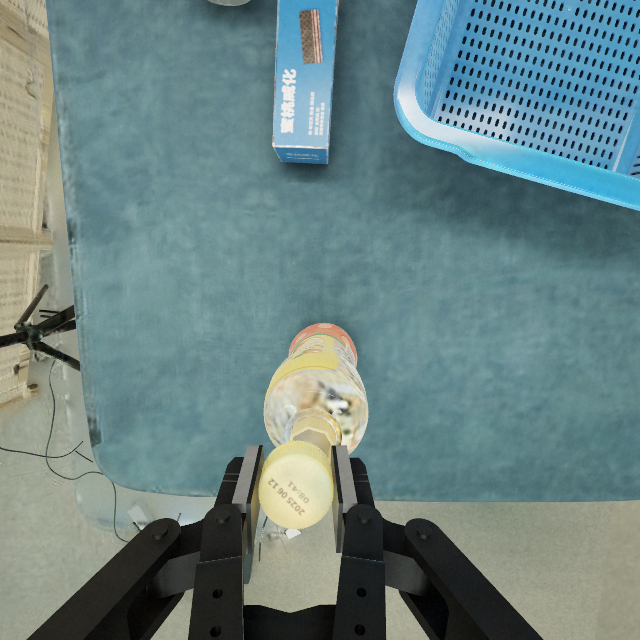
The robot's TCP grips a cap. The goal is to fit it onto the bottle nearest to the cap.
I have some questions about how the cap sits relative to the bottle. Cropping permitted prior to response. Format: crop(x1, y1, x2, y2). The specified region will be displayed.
crop(220, 380, 380, 540)
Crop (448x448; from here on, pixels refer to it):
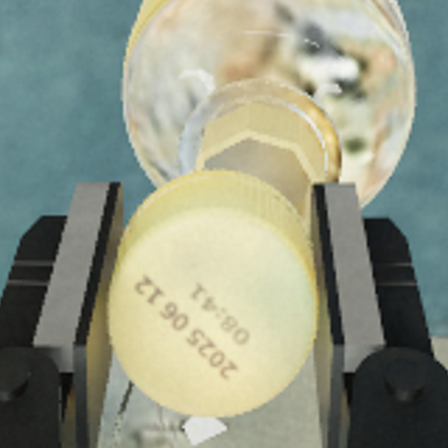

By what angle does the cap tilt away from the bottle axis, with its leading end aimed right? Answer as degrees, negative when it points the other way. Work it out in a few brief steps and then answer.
Leading end at (215, 267)
10 mm back along its center line: (214, 295)
If it were straight, that would be at (209, 304)
The difference has a component of 3.6 px right
At about 6.83 px/mm, that's 3.6 / 6.83 = 0.5 mm
Its tail end leans asin(0.5 / 10) = 3° that way, so its leading end points left
Final answer: -3

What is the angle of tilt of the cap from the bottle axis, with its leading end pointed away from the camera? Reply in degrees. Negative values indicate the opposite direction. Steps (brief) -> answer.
Leading end at (215, 267)
10 mm back along its center line: (214, 295)
If it were straight, that would be at (209, 304)
The difference has a component of 9.4 px closer to the camera
At about 6.29 px/mm, that's 9.4 / 6.29 = 1.5 mm
Its tail end leans asin(1.5 / 10) = 9° that way, so its leading end points farther from the camera
Final answer: 9

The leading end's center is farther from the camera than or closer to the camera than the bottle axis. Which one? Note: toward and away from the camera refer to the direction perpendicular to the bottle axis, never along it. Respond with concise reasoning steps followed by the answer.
Leading end at (215, 267), bottle at (254, 196)
Gap along the axis ≈ 28.0 mm
Pushed straight on, it lands at (231, 182)
Its miss has a component of 9.6 px closer to the camera
Scale that way ≈ 5.16 px/mm
Offset = 9.6 / 5.16 = 1.9 mm
Final answer: closer

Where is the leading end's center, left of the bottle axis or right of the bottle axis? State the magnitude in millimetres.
left, 4.6 mm

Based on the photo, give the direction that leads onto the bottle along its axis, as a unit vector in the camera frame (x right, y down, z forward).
[0.04, -0.15, 0.99]

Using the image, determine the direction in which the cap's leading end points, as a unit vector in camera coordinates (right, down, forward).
[-0.03, -0.01, 1.00]

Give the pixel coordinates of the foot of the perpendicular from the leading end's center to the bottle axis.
(243, 282)
